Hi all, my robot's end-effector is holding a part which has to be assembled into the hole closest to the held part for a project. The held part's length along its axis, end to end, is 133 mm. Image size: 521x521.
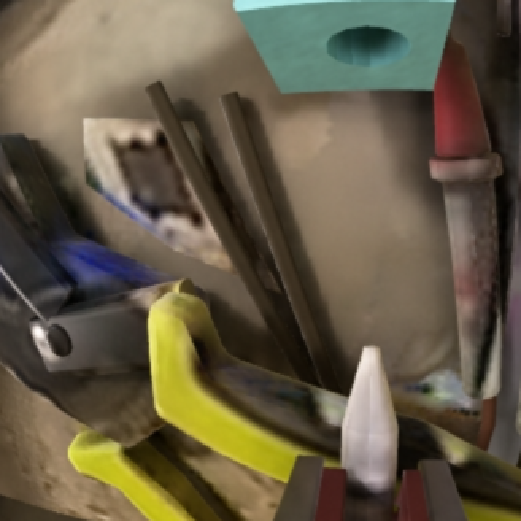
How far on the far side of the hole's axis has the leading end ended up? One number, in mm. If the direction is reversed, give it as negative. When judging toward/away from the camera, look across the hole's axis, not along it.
9

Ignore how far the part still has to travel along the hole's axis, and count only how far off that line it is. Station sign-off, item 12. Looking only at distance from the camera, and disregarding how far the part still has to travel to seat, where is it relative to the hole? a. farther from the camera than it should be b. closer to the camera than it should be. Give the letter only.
a

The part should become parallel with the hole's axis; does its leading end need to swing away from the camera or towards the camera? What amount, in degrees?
towards, 1°
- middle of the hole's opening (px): [368, 47]
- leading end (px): [371, 345]
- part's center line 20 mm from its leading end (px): [367, 489]
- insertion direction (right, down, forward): [0.01, -1.00, 0.02]
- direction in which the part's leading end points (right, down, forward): [0.01, -1.00, 0.05]
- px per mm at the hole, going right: 8.6
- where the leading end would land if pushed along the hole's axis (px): [370, 82]
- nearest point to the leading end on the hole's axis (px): [369, 358]
